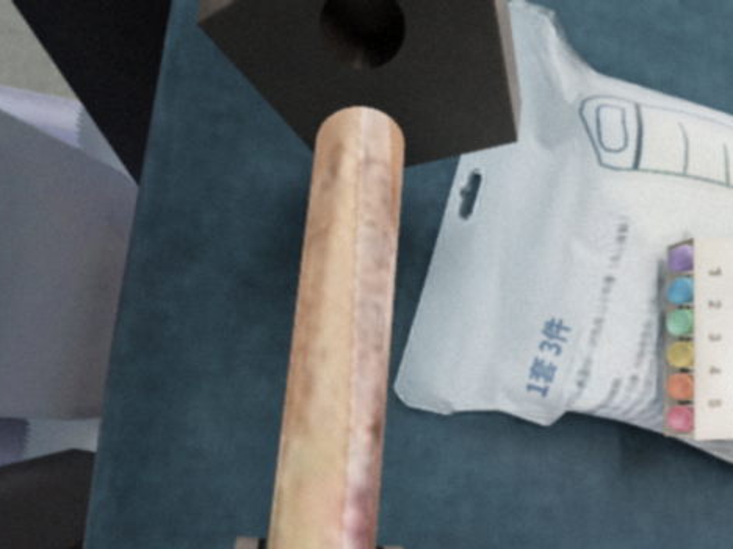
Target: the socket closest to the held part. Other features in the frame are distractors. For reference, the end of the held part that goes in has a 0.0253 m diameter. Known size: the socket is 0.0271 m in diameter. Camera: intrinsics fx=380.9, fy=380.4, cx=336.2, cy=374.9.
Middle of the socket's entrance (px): [361, 31]
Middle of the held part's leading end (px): [360, 139]
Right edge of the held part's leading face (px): [402, 145]
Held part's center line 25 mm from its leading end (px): [353, 218]
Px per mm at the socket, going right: 3.2
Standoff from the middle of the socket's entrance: 40.5 mm
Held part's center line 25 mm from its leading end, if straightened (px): [350, 222]
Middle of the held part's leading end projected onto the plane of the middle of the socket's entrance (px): [377, 11]
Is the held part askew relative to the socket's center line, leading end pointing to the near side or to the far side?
Far side
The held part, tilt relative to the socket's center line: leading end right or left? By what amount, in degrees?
Left, 1°
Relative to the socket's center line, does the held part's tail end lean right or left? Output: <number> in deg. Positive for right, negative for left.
1
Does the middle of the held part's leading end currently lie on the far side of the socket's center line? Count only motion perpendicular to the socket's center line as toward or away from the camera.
No
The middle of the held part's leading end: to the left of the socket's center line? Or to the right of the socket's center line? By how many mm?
Right, 3.8 mm
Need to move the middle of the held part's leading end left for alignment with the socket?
Yes
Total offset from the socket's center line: 7.6 mm
